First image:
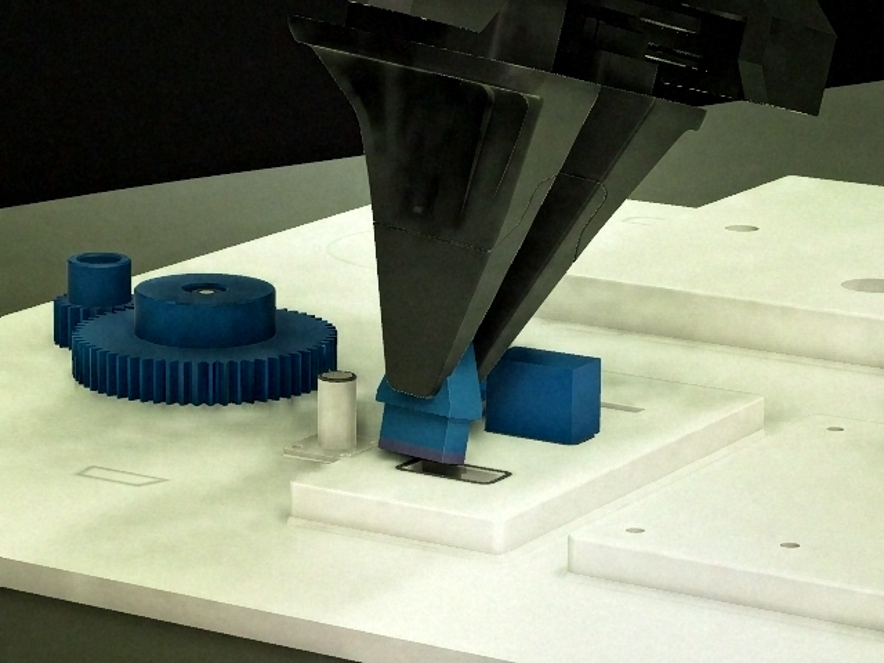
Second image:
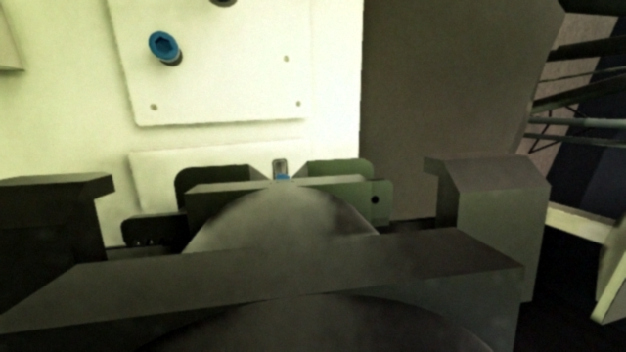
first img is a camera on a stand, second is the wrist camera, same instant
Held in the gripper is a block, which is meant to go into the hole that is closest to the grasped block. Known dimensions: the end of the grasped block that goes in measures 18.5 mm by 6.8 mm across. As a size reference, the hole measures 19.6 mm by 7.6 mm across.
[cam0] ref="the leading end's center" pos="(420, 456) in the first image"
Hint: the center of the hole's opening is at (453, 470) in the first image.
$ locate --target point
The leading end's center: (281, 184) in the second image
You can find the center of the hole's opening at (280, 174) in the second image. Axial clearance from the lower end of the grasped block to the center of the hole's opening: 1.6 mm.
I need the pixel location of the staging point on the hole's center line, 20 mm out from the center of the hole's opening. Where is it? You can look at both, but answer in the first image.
(454, 375)

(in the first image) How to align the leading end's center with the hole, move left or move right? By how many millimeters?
right, 6.8 mm

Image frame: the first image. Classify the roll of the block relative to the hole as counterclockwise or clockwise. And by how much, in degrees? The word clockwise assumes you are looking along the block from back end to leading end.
clockwise, 12°

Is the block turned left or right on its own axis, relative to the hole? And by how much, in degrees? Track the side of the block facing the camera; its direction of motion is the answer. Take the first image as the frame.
left, 12°

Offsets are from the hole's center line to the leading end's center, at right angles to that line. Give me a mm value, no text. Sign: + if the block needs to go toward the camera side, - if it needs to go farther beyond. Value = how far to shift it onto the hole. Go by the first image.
4.7

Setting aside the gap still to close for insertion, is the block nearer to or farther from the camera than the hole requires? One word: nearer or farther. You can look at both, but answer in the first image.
farther

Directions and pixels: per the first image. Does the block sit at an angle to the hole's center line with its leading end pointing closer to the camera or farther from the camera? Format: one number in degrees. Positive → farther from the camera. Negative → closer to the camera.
-12

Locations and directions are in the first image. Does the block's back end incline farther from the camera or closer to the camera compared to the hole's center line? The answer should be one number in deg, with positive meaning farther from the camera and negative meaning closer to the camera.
+12

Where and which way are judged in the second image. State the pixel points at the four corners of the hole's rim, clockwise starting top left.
(274, 162), (284, 161), (285, 185), (276, 186)

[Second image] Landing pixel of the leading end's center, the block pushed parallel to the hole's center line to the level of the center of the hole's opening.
(280, 184)

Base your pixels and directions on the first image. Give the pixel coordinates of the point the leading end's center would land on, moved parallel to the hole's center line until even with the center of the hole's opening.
(420, 464)

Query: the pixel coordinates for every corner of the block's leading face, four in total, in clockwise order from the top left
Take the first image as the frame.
(377, 448), (399, 450), (464, 464), (442, 462)

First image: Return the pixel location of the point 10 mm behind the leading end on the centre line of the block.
(428, 408)

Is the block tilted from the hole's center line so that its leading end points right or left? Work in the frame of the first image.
left
